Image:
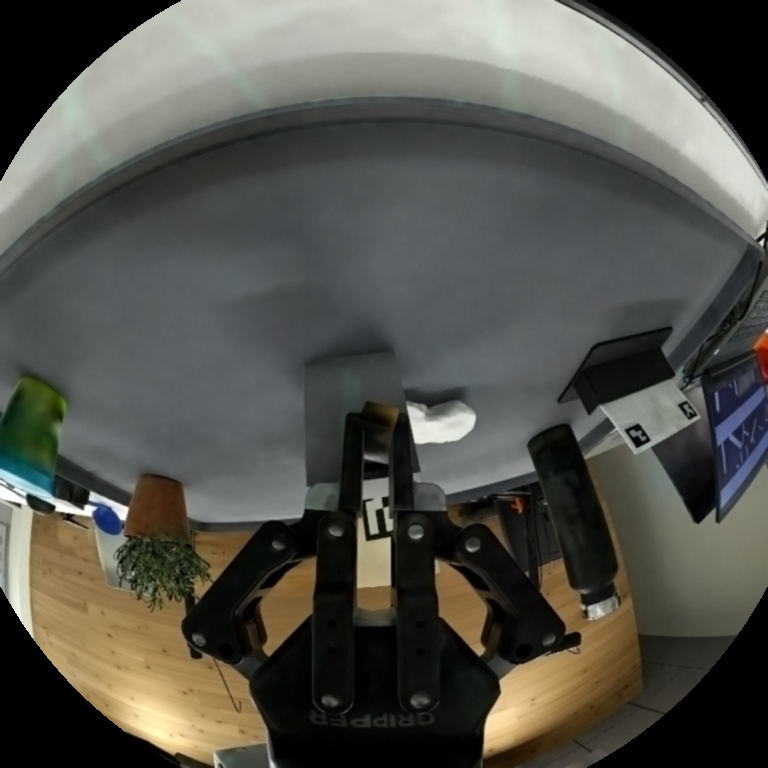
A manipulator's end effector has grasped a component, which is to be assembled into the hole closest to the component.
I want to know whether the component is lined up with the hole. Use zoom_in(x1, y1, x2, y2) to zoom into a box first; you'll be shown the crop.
zoom_in(330, 400, 430, 500)
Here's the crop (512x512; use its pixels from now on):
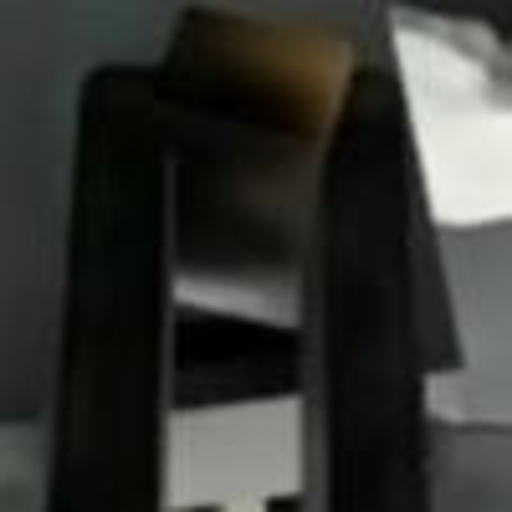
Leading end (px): (239, 271)
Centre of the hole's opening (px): (240, 301)
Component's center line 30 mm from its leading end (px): (254, 84)
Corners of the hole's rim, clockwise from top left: (148, 256), (314, 233), (334, 345), (163, 369)
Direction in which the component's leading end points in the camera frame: [-0.06, 0.64, 0.76]
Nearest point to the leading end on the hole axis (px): (239, 291)
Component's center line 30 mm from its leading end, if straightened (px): (230, 122)

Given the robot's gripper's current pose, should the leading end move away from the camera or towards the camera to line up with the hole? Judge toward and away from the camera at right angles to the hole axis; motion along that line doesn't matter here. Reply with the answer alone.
Towards

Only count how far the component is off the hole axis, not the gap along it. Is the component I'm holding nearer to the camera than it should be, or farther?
It's farther than it should be.

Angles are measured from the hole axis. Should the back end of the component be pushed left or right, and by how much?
Left, 4°

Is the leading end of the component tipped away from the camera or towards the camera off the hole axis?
Towards

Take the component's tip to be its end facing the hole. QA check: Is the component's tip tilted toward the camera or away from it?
The tip is tilted 6° toward the camera.

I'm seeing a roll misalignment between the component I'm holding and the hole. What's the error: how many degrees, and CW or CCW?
23° CW

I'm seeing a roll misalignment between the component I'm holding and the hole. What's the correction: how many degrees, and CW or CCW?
23° CCW
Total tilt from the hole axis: 7°
